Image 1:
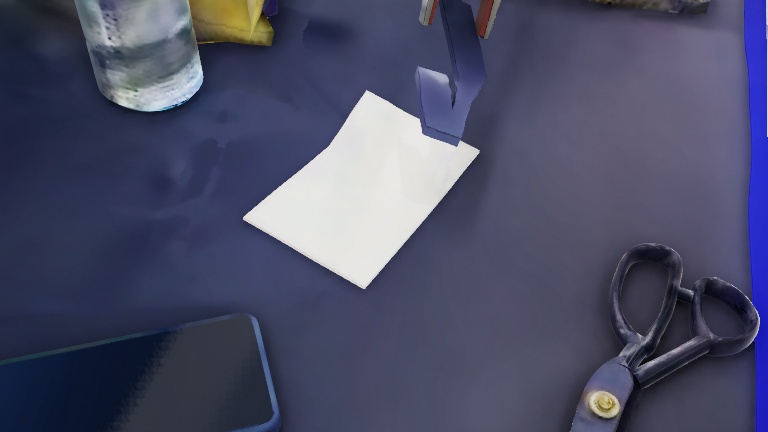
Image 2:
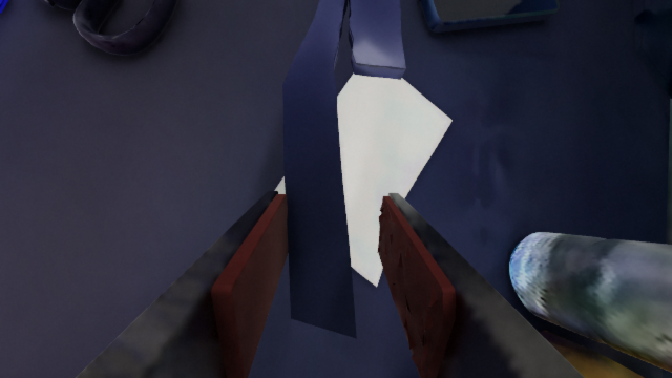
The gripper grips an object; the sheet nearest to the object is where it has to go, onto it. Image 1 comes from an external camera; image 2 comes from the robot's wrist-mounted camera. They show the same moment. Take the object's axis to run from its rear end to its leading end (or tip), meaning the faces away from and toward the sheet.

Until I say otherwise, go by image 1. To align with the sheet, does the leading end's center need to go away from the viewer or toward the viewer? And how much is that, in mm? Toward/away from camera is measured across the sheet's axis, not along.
9.2 mm toward
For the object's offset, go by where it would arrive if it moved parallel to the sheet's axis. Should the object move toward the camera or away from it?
toward
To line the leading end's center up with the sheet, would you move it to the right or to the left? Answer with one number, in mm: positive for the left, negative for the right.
49.8
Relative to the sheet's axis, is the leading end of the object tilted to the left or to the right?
Left
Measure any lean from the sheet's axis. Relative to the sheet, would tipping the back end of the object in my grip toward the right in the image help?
No
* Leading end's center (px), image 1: (452, 68)
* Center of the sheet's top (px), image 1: (367, 177)
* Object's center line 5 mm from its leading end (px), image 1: (454, 62)
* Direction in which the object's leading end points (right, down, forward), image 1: [-0.27, 0.67, 0.70]
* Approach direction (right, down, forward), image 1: [-0.05, 0.70, 0.71]
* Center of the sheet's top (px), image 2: (371, 161)
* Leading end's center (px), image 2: (337, 117)
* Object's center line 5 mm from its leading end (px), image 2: (337, 111)
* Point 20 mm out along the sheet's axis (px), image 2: (381, 155)
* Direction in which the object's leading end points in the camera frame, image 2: [0.00, 0.11, 0.99]
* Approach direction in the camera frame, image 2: [-0.22, 0.10, 0.97]
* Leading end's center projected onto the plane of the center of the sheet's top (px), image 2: (310, 165)
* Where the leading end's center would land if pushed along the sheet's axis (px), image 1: (438, 174)
